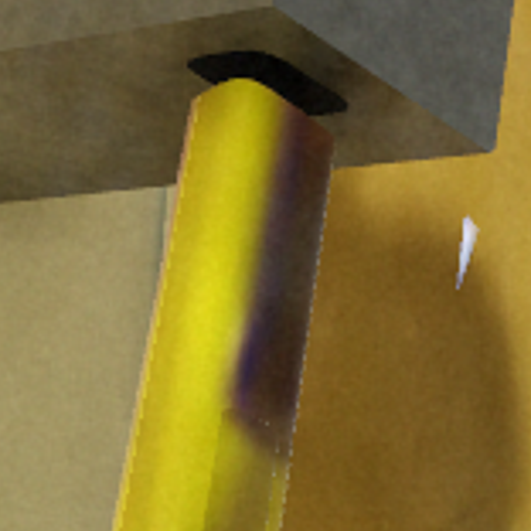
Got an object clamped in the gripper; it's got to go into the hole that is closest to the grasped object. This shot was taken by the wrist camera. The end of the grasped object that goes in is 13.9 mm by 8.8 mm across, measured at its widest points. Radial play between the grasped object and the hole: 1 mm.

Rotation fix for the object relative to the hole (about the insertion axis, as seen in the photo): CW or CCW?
CW
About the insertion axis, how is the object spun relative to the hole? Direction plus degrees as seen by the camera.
CCW 11°
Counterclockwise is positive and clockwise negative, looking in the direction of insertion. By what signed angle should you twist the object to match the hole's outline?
-11°
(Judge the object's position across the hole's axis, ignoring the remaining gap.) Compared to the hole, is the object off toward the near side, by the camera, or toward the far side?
Toward the far side, 2 mm.
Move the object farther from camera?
No
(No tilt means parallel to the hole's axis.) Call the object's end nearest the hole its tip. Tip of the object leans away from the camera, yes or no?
Yes
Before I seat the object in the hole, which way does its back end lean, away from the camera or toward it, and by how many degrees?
Toward the camera, by 15 degrees.
